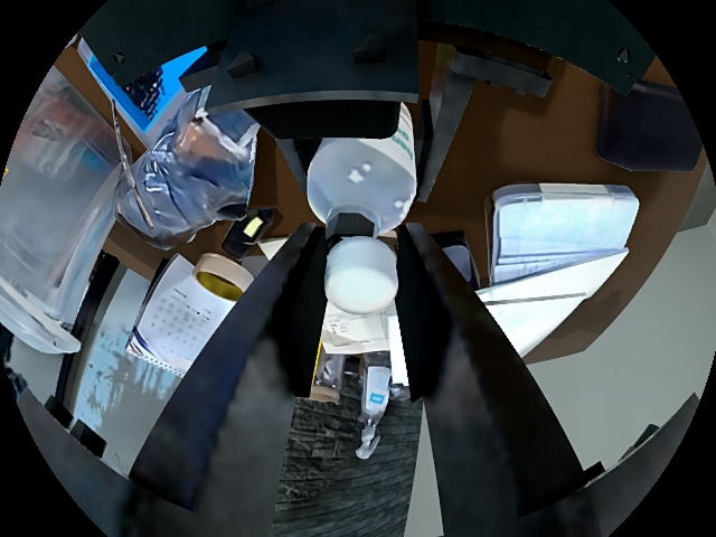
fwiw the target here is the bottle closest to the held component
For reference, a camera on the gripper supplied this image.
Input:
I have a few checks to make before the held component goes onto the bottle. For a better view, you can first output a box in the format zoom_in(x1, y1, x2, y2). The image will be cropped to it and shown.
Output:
zoom_in(290, 210, 430, 350)
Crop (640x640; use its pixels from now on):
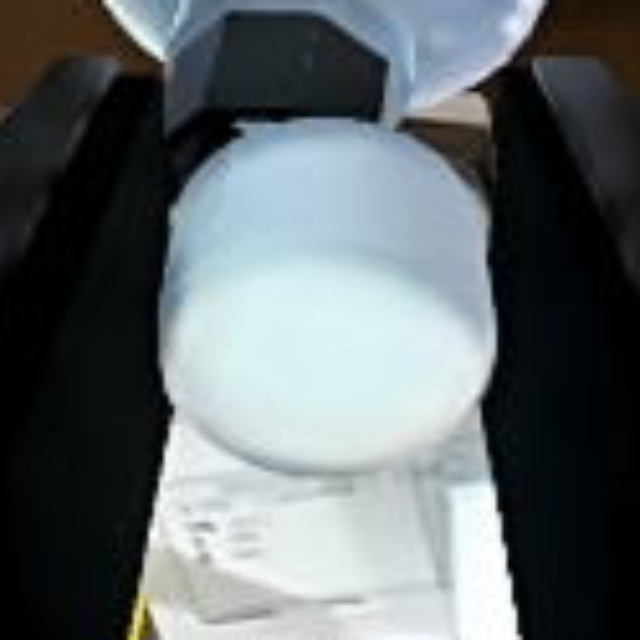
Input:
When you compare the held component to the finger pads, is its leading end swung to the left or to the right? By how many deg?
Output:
0°
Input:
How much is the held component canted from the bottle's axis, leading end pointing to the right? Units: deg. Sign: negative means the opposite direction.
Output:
-4
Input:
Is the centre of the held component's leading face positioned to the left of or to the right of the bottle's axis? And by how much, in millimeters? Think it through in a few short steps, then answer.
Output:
Leading end at [326, 248], bottle at [266, 183]
Gap along the axis ≈ 4.0 mm
Pushed straight on, it lands at [333, 203]
Its miss has a component of 68.9 px to the right
Scale that way ≈ 13.95 px/mm
Offset = 68.9 / 13.95 = 4.9 mm
=> 4.9 mm right
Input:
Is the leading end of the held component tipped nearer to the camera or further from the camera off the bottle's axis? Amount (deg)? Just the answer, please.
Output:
17° further
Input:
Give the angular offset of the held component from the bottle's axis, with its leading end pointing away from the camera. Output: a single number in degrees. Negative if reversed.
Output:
+17
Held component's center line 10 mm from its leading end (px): [324, 348]
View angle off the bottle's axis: 53°
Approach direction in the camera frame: [0.13, -0.83, 0.54]
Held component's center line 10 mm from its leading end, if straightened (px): [308, 374]
